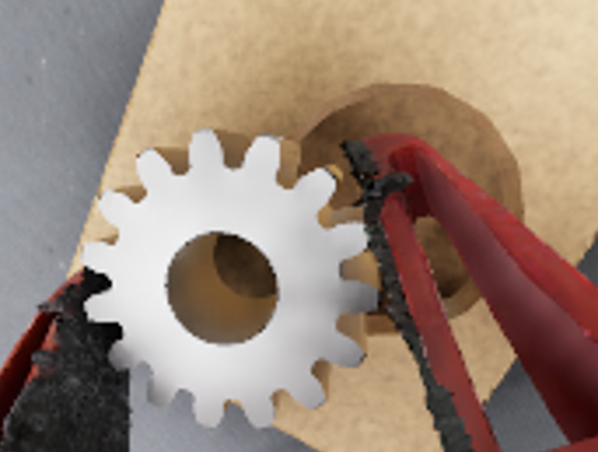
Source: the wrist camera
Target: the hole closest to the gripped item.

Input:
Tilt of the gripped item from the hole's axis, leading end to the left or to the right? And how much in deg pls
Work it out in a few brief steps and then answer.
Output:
Leading end at (254, 256)
20 mm back along its center line: (229, 281)
If it were straight, that would be at (224, 276)
The difference has a component of 4.7 px to the right
At about 6.64 px/mm, that's 4.7 / 6.64 = 0.7 mm
Its rear end leans asin(0.7 / 20) = 2° that way, so its leading end points to the left
Final answer: 2° left

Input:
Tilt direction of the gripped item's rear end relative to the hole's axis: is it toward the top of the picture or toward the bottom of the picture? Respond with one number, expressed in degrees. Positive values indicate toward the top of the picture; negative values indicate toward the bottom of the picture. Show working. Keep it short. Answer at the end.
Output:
Leading end at (254, 256)
20 mm back along its center line: (229, 281)
If it were straight, that would be at (224, 276)
The difference has a component of 4.5 px toward the bottom of the picture
At about 6.78 px/mm, that's 4.5 / 6.78 = 0.7 mm
Its rear end leans asin(0.7 / 20) = 2° that way, so its leading end points toward the top of the picture
Final answer: -2

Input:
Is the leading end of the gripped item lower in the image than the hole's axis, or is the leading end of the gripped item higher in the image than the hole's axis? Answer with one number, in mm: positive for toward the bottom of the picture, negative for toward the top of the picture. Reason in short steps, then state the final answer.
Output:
Leading end at (254, 256), hole at (384, 214)
Gap along the axis ≈ 7.9 mm
Pushed straight in, it lands at (263, 251)
Its miss has a component of 39.3 px toward the bottom of the picture
Scale that way ≈ 5.29 px/mm
Offset = 39.3 / 5.29 = 7.4 mm
Final answer: 7.4
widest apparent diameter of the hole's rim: 264 px
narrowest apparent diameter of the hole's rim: 249 px
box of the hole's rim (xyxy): [262, 82, 524, 334]
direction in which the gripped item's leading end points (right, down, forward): [0.22, -0.23, 0.95]
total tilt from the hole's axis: 3°
